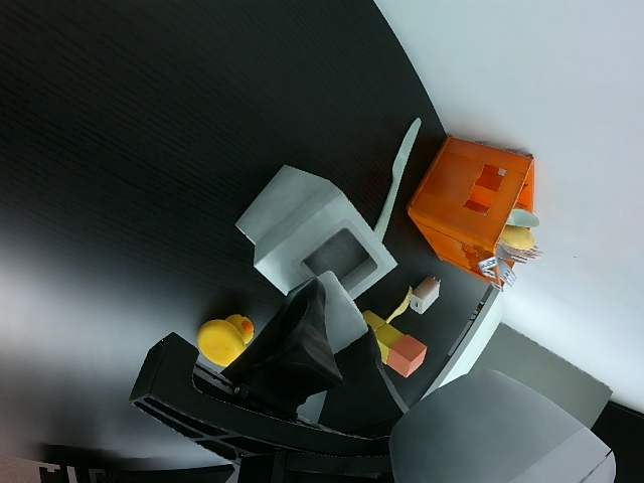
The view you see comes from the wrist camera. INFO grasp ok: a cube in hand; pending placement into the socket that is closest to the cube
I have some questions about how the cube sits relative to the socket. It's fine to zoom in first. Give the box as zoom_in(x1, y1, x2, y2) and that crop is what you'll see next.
zoom_in(210, 170, 420, 380)
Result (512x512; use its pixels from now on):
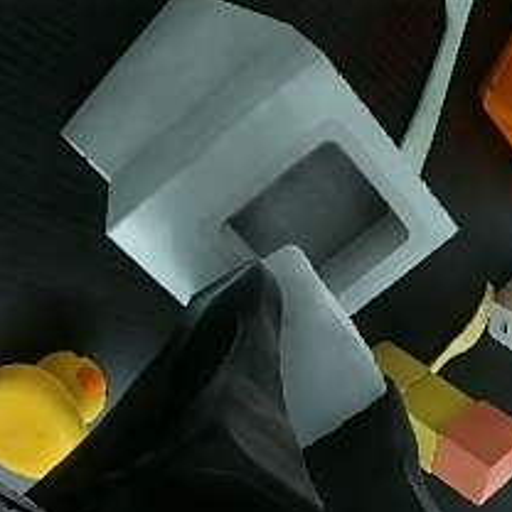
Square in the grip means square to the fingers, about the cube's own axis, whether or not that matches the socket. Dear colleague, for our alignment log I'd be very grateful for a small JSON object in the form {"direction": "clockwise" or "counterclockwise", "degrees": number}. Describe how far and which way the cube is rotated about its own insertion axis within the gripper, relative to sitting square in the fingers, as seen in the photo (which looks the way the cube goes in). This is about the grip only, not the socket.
{"direction": "clockwise", "degrees": 9.5}
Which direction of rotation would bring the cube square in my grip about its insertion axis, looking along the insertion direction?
Counterclockwise
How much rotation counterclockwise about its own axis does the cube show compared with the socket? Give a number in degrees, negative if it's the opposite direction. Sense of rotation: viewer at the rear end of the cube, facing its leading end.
-7.5
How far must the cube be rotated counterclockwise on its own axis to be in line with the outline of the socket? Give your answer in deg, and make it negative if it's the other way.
7.5
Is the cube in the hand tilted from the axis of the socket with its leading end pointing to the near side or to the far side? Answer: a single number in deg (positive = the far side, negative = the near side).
1.6
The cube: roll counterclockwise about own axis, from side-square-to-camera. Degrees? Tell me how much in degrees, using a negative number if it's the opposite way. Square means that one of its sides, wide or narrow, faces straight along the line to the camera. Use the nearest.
11.5
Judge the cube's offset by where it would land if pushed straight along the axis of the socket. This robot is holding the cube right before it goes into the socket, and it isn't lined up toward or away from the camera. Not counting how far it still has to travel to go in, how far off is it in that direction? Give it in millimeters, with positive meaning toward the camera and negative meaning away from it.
-13.5 mm
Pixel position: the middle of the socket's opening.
x=317, y=233
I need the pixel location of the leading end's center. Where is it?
x=270, y=322
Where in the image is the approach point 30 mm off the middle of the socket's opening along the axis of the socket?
x=351, y=297
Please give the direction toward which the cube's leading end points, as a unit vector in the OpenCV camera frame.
[-0.23, -0.32, 0.92]
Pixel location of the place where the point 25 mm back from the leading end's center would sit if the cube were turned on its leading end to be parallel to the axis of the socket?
x=290, y=385
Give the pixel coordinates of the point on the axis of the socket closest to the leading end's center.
x=325, y=249
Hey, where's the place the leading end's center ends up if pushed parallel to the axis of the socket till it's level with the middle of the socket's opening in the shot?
x=264, y=304
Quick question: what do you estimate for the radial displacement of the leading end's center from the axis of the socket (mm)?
23.1 mm
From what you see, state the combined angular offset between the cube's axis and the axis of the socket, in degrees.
4.0°
